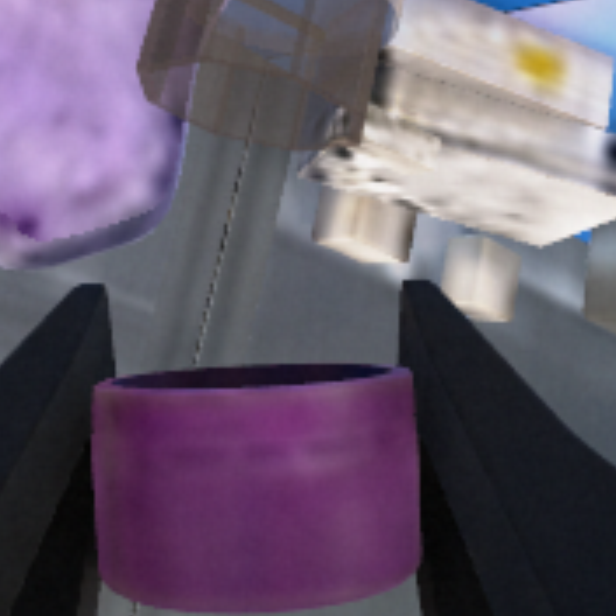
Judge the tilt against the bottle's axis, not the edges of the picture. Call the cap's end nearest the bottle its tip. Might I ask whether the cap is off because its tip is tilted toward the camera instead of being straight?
Yes
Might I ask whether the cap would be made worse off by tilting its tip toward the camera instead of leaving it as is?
Yes
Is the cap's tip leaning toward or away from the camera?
It's leaning toward the camera.
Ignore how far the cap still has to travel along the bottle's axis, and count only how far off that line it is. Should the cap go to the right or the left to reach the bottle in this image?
The left
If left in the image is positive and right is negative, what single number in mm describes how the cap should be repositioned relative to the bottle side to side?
+6.0 mm
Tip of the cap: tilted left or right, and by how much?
Left by 16°
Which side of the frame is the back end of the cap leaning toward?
Right
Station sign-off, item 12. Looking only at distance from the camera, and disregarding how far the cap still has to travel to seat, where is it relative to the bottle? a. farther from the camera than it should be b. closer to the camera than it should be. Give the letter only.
a
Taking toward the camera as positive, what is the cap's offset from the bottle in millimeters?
-2.6 mm
